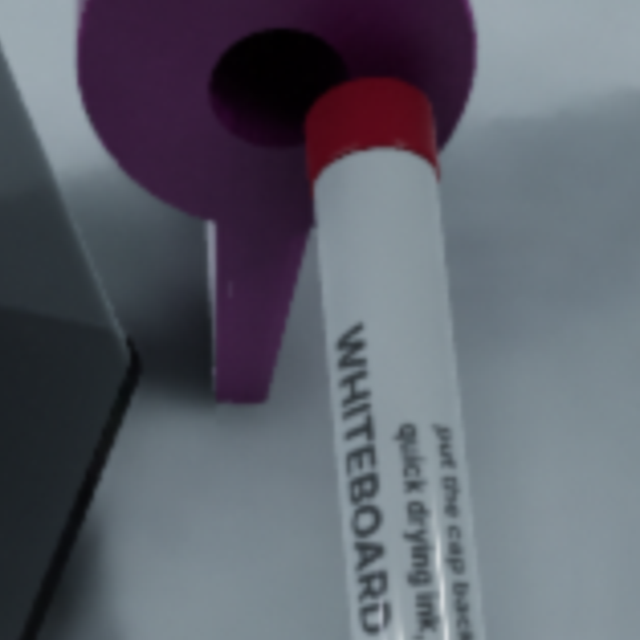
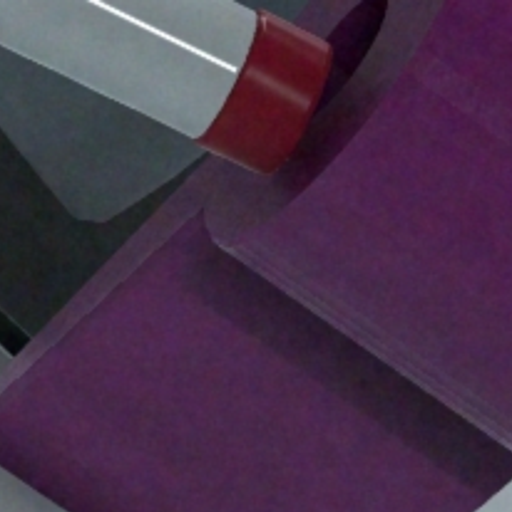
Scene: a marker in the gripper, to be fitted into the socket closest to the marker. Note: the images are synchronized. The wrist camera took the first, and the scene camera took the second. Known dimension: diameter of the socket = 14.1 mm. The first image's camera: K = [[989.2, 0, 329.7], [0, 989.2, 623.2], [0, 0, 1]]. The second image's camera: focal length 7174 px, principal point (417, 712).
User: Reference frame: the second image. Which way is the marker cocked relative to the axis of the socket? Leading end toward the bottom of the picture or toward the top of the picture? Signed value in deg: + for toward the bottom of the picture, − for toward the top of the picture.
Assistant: -9.5
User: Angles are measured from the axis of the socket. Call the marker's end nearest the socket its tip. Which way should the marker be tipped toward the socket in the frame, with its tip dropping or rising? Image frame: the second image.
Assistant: dropping
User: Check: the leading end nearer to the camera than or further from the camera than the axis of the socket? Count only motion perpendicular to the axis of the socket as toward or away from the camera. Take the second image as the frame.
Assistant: Nearer
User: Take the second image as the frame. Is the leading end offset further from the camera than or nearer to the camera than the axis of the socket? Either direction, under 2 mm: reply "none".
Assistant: Nearer
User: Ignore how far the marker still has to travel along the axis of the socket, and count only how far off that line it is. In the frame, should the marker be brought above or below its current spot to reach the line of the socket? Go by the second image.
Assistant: Above
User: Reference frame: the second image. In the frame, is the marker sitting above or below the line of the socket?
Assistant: Below
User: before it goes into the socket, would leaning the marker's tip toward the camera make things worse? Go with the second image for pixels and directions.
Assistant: yes
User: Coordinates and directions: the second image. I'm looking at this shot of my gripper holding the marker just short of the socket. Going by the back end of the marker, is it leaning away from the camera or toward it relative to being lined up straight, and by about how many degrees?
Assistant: Away from the camera, 4.8°
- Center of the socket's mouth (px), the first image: (280, 92)
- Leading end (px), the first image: (368, 119)
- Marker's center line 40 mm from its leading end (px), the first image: (404, 501)
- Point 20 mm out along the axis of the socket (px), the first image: (294, 256)
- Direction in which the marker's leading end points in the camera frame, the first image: [-0.08, -0.98, 0.15]
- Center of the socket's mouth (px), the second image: (337, 58)
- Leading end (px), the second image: (299, 111)
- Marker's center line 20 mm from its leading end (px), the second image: (96, 12)
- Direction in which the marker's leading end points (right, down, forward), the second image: [0.88, 0.41, 0.24]
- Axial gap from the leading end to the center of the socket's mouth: 1.9 mm
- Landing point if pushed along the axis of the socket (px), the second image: (317, 123)
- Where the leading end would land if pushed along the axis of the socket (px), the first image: (366, 105)
